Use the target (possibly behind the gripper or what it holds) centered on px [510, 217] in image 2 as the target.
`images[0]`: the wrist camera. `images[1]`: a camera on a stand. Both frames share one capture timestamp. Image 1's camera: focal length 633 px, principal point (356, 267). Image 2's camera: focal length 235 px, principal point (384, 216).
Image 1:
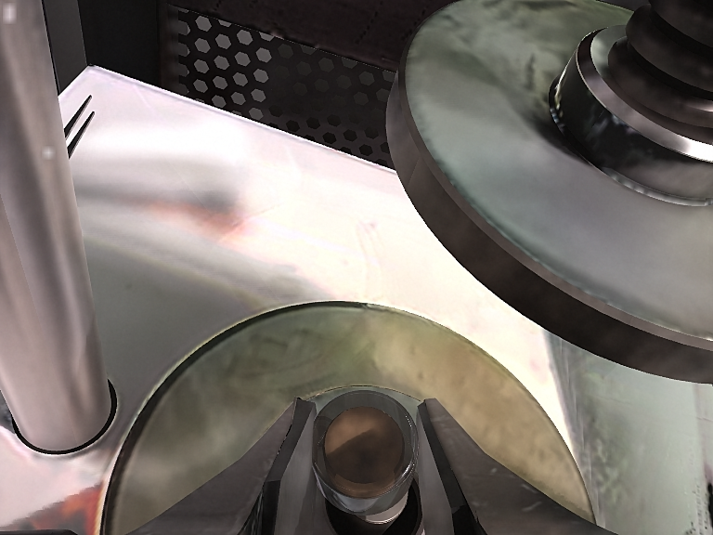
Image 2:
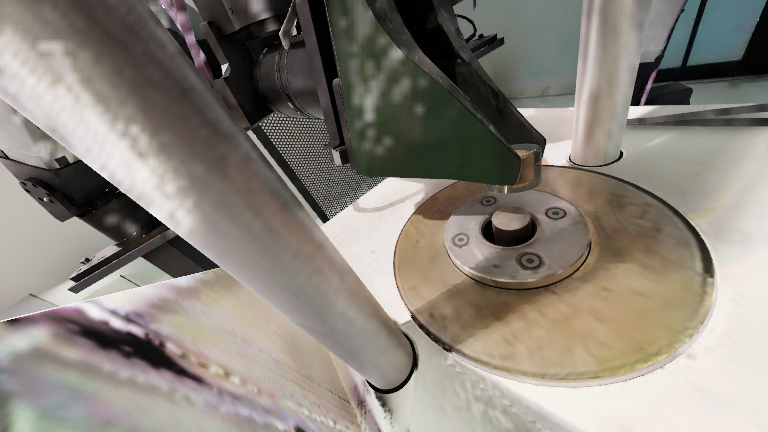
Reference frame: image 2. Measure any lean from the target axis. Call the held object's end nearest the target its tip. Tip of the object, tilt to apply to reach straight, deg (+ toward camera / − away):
-14.3°
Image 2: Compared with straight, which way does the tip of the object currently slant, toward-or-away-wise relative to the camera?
Toward the camera
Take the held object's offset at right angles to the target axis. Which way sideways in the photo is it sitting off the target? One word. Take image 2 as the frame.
right
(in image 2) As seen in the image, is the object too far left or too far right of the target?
Too far right
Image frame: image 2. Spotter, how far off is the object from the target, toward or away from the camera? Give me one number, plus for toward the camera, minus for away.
-6 mm
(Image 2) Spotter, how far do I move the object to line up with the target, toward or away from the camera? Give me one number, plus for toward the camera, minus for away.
+6 mm
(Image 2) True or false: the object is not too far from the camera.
False
